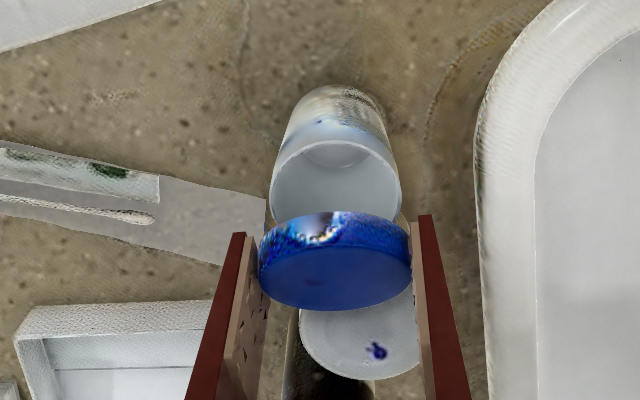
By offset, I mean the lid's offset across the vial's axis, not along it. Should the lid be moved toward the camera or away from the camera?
toward the camera
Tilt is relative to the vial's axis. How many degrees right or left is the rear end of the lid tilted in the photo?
3° right.
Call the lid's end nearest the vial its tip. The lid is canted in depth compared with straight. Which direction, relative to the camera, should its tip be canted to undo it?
Away from the camera
